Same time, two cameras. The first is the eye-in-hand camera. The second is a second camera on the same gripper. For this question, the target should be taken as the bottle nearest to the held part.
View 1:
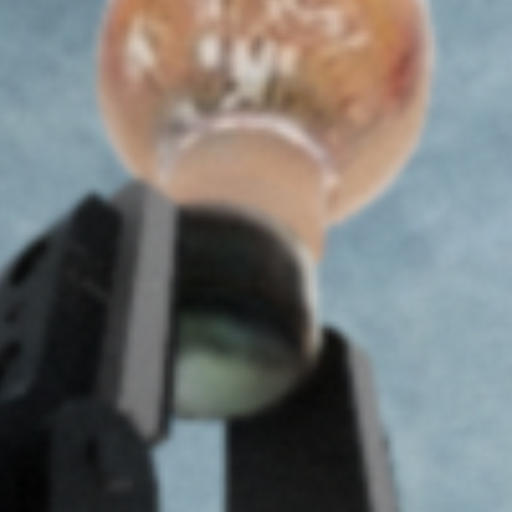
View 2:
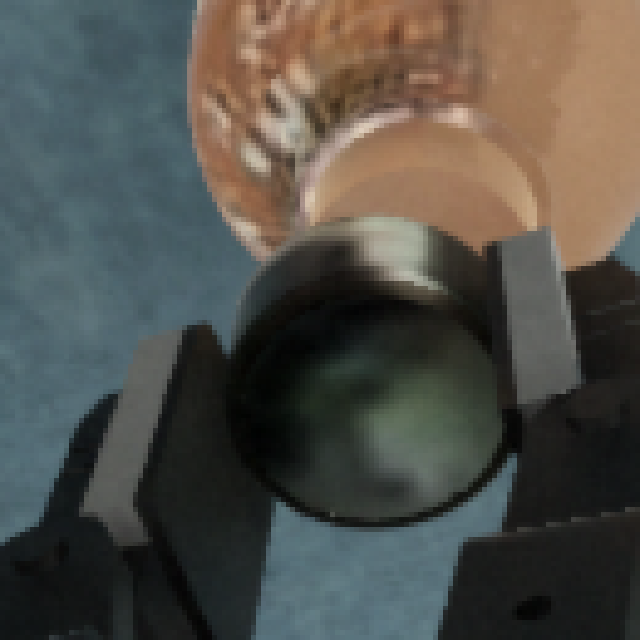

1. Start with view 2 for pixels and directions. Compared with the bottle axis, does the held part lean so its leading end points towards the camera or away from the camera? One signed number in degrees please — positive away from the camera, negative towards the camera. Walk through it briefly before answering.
Leading end at (375, 341)
10 mm back along its center line: (377, 391)
If it were straight, that would be at (371, 395)
The difference has a component of 4.6 px towards the camera
At about 8.17 px/mm, that's 4.6 / 8.17 = 0.6 mm
Its back end leans asin(0.6 / 10) = 3° that way, so its leading end points away from the camera
Answer: 3
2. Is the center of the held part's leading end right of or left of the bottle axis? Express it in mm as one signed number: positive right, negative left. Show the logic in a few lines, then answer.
Leading end at (375, 341), bottle at (418, 274)
Gap along the axis ≈ 11.5 mm
Pushed straight on, it lands at (380, 284)
Its miss has a component of 37.0 px left
Scale that way ≈ 9.15 px/mm
Offset = 37.0 / 9.15 = 4.0 mm
Answer: -4.0
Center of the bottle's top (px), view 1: (238, 238)
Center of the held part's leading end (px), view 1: (209, 276)
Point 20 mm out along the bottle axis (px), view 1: (224, 338)
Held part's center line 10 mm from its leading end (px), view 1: (205, 331)
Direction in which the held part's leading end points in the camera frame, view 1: [0.01, -0.59, 0.80]
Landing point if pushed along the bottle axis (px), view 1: (219, 221)
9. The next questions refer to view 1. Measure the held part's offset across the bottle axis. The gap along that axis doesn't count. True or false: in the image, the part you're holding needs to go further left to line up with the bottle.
False
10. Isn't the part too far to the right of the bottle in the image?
No
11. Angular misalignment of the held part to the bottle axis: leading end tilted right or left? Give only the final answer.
Left
